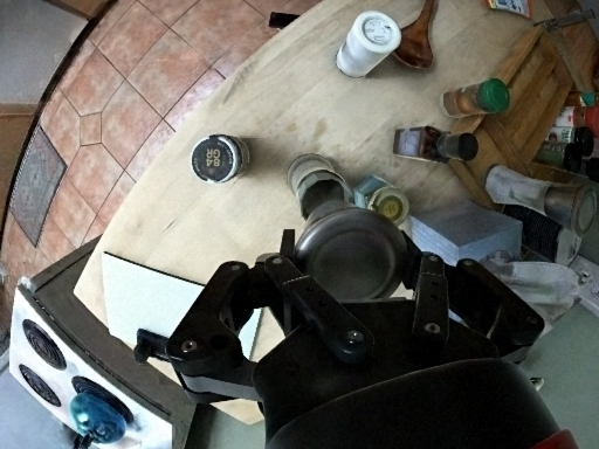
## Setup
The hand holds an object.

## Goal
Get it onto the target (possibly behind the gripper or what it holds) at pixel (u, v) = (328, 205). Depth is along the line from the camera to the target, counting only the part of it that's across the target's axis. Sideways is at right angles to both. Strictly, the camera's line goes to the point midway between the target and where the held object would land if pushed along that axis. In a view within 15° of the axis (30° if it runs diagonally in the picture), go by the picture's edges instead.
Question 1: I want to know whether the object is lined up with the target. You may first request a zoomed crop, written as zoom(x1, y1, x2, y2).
zoom(260, 130, 420, 290)
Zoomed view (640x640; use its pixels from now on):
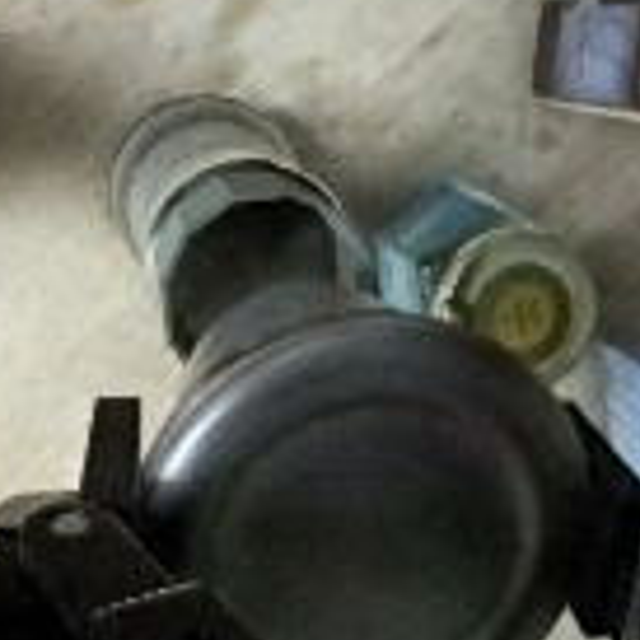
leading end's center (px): (308, 407)
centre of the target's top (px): (272, 301)
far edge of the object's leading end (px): (365, 509)
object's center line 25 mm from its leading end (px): (329, 456)
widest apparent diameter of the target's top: 224 px
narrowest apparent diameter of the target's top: 214 px
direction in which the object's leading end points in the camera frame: [-0.01, -0.30, 0.96]
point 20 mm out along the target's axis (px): (288, 327)

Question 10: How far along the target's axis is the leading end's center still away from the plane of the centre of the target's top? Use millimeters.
Can't tell exactly from this far: roughly 3 to 24 mm. A closer look would settle it.
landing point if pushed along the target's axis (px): (299, 391)

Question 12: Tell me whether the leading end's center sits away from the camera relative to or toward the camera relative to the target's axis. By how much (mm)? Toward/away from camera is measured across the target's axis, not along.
away, 18 mm

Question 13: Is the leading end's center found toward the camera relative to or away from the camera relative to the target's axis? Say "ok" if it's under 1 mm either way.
away
